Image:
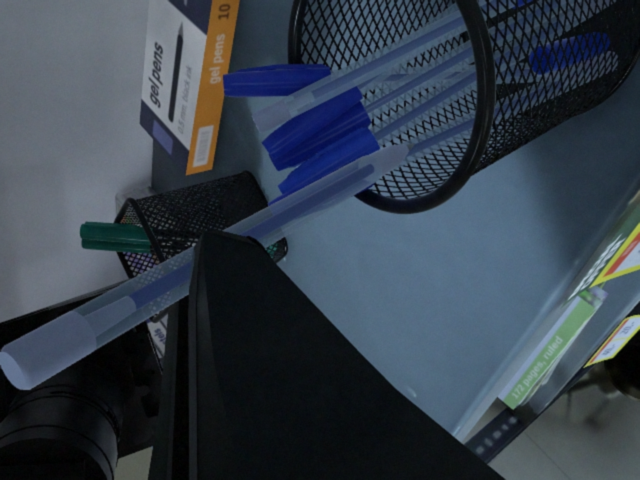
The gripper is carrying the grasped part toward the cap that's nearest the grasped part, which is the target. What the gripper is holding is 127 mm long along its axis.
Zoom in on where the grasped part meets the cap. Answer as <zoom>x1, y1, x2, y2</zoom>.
<zoom>310, 0, 630, 320</zoom>
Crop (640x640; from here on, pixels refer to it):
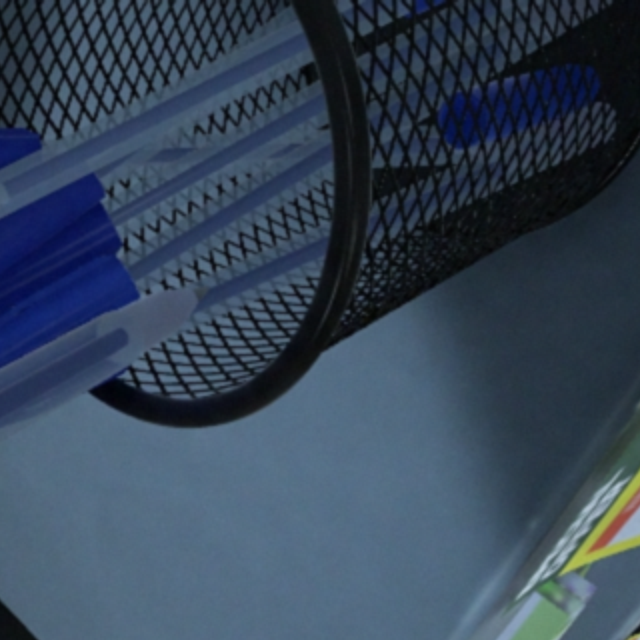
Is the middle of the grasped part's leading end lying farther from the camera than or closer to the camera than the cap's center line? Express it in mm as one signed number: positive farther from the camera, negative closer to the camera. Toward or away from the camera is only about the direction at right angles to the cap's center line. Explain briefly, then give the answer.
Leading end at (207, 288), cap at (460, 120)
Gap along the axis ≈ 64.0 mm
Pushed straight in, it lands at (459, 199)
Its miss has a component of 21.7 px farther from the camera
Scale that way ≈ 5.17 px/mm
Offset = 21.7 / 5.17 = 4.2 mm
Final answer: +4.2
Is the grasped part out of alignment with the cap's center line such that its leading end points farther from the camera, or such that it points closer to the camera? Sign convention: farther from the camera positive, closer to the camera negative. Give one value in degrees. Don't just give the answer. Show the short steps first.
If it were straight, the grasped part would be seen about 46° from end-on
It's seen about 32° from end-on
Its back end leans 46 - 32 = 14° closer to the camera, so its leading end points farther from the camera
Final answer: +14
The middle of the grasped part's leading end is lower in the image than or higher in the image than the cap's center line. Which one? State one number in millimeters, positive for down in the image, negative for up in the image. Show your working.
Leading end at (207, 288), cap at (460, 120)
Gap along the axis ≈ 64.0 mm
Pushed straight in, it lands at (459, 199)
Its miss has a component of 74.8 px down in the image
Scale that way ≈ 5.86 px/mm
Offset = 74.8 / 5.86 = 12.8 mm
Final answer: +12.8
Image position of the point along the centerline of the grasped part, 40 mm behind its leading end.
(56, 373)
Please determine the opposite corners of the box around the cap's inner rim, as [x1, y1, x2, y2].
[441, 97, 481, 142]
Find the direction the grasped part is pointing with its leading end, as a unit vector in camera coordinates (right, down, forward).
[0.57, -0.37, 0.73]
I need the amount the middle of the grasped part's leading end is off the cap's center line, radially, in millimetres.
13.4 mm
